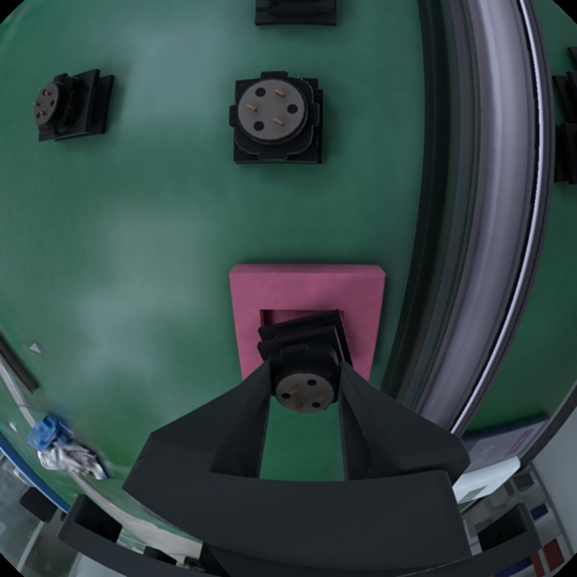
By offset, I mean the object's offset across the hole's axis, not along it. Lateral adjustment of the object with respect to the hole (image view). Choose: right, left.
Left

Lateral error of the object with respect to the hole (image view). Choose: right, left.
Right

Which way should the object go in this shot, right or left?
It should go left.

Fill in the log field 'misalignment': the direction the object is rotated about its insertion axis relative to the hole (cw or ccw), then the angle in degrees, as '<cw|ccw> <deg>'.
ccw 17

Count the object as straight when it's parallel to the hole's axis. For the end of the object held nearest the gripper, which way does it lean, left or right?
left

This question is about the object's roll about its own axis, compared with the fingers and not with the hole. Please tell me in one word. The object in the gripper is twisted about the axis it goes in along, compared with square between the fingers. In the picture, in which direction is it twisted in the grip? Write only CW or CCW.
CCW

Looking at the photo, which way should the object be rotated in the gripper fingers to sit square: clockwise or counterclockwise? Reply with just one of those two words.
clockwise

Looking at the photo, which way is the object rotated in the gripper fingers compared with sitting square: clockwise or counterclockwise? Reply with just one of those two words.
counterclockwise
